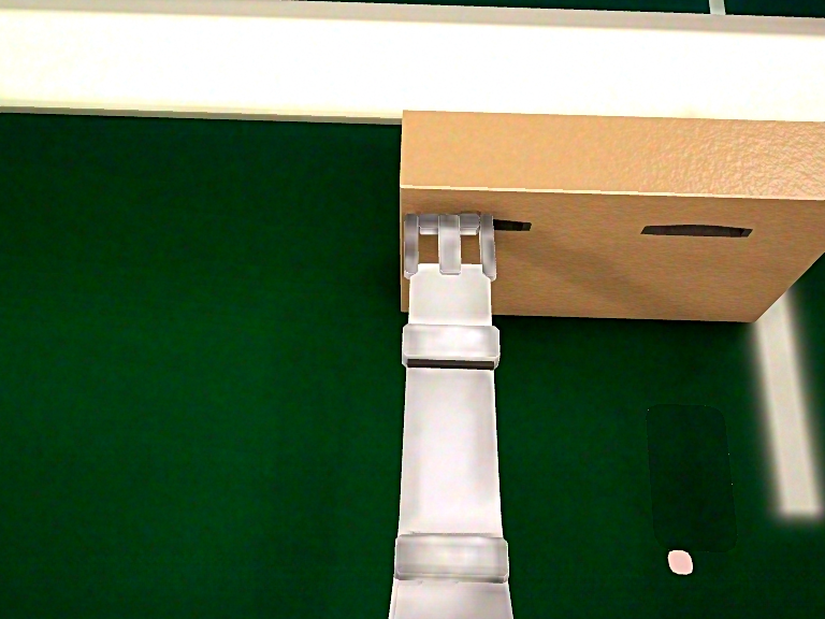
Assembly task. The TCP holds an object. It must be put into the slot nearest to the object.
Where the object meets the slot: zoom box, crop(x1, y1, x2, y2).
crop(200, 60, 700, 560)
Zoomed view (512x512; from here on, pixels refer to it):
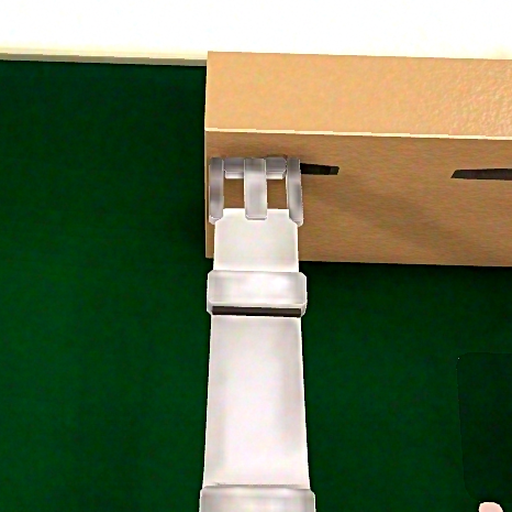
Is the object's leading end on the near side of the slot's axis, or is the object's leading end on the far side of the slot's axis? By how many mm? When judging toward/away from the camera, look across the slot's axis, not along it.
8 mm to the near side
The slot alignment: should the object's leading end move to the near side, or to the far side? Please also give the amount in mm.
8 mm to the far side
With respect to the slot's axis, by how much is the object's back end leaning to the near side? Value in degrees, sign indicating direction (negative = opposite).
10
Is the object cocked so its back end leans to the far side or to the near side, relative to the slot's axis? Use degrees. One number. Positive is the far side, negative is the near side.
-10
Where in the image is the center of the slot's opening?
(283, 168)
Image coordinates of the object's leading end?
(255, 157)
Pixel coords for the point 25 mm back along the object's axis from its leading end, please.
(253, 248)
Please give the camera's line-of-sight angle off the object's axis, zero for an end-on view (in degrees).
50
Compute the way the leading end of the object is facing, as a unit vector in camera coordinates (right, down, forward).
[0.04, -0.84, 0.55]
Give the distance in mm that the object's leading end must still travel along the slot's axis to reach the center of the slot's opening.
2 mm
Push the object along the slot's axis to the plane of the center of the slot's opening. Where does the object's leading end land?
(255, 150)
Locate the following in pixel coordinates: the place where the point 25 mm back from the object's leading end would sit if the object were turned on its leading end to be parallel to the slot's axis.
(253, 258)
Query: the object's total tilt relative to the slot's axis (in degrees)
10
